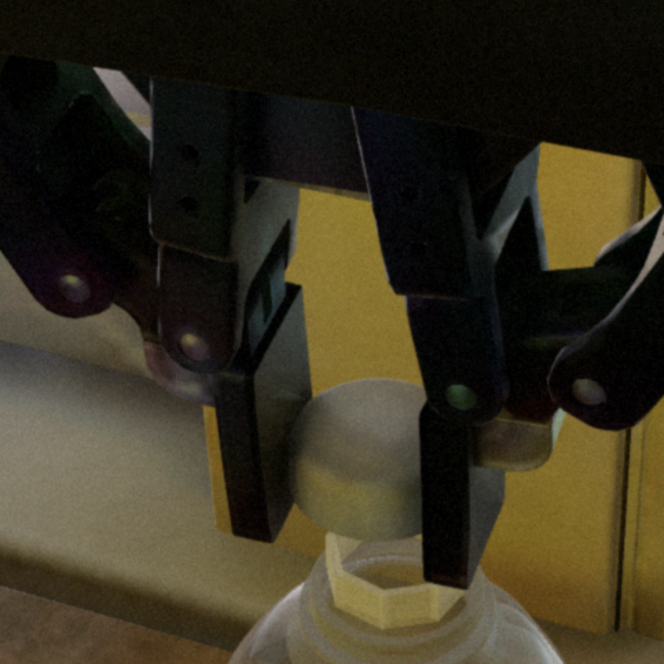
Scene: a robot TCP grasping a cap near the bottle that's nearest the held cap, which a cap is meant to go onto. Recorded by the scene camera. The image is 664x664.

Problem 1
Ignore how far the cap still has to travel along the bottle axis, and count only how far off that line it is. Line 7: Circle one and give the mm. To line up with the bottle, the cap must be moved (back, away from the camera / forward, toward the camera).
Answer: Forward, toward the camera, 8.6 mm

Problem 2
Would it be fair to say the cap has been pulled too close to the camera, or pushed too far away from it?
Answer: pushed

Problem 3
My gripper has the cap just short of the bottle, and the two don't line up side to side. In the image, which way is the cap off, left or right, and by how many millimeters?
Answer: Left, 2.9 mm

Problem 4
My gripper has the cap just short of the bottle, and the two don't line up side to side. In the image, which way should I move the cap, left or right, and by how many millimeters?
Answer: Right, 2.9 mm
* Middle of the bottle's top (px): [396, 545]
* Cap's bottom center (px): [378, 481]
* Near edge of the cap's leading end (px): [378, 543]
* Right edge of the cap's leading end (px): [467, 480]
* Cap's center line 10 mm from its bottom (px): [378, 433]
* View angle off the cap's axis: 48 degrees
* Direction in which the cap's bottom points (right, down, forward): [-0.01, 0.77, 0.64]
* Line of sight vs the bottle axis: 46 degrees

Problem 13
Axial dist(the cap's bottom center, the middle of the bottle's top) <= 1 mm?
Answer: No
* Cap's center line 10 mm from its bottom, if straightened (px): [378, 433]
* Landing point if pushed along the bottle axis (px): [378, 507]
